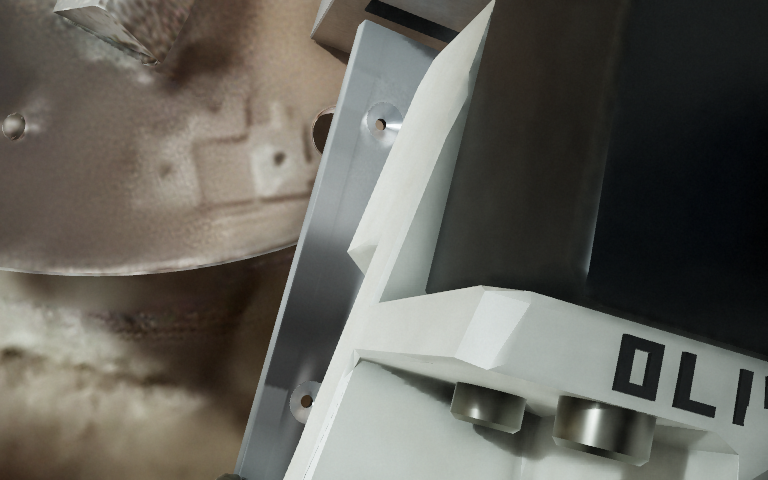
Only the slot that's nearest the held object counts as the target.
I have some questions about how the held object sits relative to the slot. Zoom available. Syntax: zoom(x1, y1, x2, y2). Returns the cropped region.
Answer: zoom(120, 0, 580, 460)
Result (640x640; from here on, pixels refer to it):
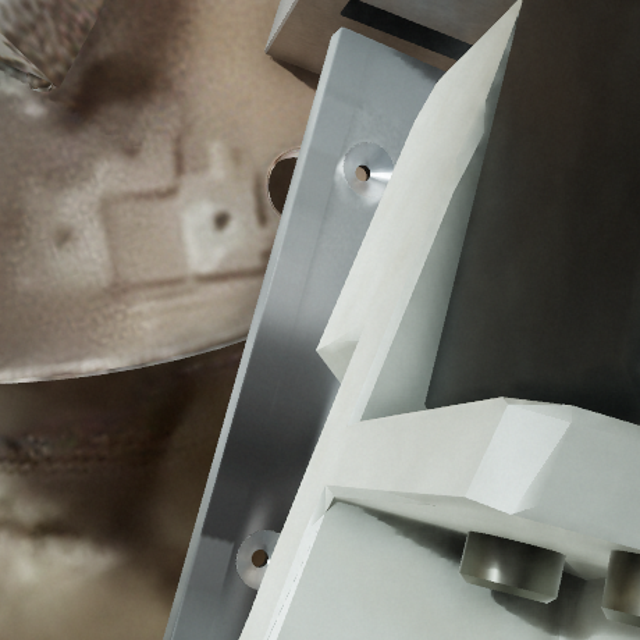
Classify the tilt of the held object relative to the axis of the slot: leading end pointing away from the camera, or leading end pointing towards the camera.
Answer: Away
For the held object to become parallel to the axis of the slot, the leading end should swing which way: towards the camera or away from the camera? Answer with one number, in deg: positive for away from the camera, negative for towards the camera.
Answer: -6.9
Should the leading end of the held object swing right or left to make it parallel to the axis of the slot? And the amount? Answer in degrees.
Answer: Right, 2.2 degrees
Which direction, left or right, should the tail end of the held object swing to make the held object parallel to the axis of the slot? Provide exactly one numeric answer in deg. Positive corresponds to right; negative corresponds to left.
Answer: -2.2
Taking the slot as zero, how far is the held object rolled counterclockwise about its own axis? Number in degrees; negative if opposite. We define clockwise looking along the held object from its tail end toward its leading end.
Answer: -7.2
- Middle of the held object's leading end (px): (395, 54)
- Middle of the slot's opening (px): (420, 35)
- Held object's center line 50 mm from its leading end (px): (318, 343)
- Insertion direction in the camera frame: [0.29, -0.95, 0.06]
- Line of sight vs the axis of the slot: 71.2 degrees
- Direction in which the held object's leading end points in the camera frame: [0.25, -0.95, 0.18]
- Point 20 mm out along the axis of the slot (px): (385, 149)
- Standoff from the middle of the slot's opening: 0.0045 m
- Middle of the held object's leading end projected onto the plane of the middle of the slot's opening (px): (403, 29)
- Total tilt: 7.2 degrees
